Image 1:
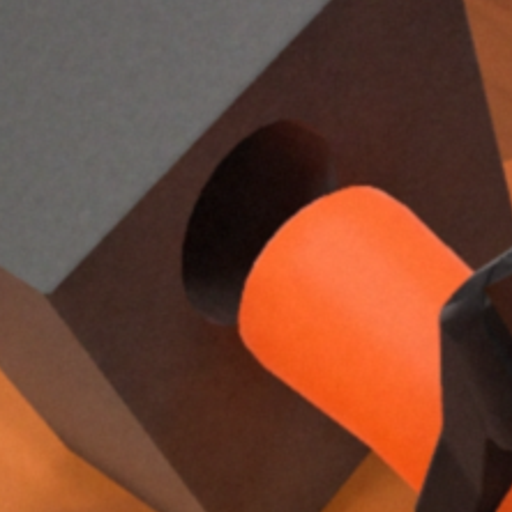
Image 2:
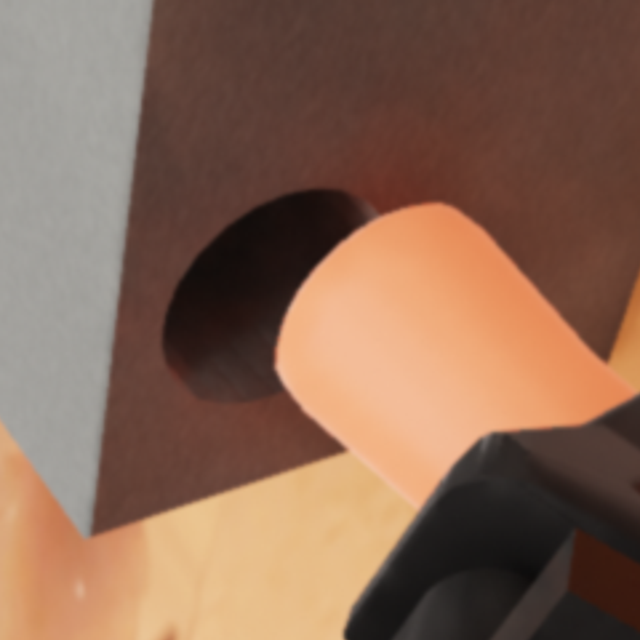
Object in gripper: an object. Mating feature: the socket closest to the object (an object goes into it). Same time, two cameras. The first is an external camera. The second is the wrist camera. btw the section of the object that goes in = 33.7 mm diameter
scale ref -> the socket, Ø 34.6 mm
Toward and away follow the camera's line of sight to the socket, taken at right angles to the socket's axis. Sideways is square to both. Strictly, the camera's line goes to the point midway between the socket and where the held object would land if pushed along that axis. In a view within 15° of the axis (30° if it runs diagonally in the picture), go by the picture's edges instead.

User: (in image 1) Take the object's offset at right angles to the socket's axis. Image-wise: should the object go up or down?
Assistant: Up
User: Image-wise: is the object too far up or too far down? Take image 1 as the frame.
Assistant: Too far down
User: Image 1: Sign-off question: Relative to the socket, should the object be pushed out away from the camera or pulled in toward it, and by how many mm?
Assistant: In toward the camera, 10.2 mm
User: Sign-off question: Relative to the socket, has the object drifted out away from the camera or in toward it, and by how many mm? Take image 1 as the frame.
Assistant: Out away from the camera, 10.2 mm
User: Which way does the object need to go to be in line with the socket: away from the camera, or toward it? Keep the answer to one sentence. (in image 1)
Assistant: It needs to go toward the camera.
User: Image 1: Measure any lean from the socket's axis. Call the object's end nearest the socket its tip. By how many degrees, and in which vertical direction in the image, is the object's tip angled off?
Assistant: 11° up
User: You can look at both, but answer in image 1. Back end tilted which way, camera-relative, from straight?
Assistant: Away from the camera.
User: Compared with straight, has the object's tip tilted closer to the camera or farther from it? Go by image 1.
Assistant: Closer to the camera.
